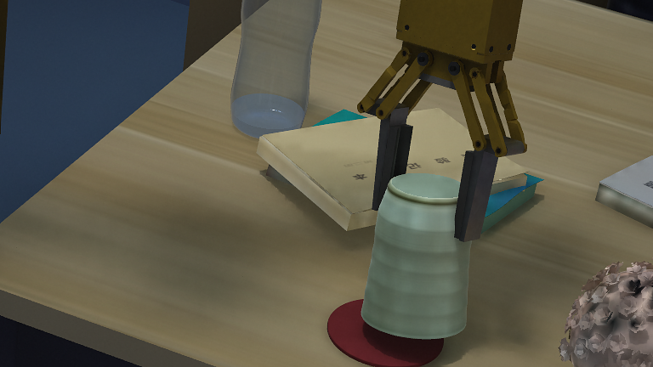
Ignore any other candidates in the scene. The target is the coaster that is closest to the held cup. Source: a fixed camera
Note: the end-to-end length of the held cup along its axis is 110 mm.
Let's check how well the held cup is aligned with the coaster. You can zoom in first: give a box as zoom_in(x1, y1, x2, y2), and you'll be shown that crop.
zoom_in(250, 67, 550, 367)
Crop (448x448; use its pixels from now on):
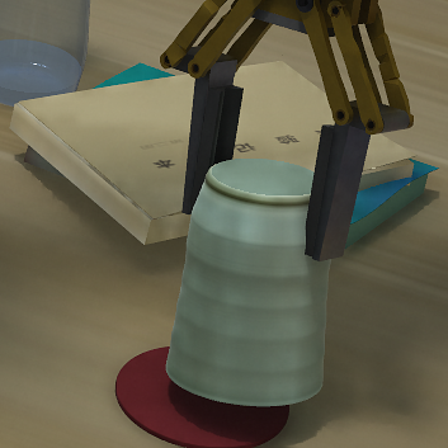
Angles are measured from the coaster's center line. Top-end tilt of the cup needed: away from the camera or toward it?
The top end needs tilting 11° toward the camera.
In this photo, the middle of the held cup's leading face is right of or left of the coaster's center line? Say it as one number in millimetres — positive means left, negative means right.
-19.7
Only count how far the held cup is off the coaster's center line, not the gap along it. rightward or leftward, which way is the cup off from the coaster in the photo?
rightward
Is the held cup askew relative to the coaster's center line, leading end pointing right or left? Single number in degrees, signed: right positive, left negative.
2
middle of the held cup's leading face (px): [244, 376]
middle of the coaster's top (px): [202, 394]
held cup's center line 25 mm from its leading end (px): [249, 332]
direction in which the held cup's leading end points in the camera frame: [-0.11, 0.94, 0.32]
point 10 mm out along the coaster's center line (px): [205, 378]
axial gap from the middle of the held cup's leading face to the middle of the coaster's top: 14.2 mm
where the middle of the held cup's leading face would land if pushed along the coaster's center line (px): [240, 399]
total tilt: 11 degrees
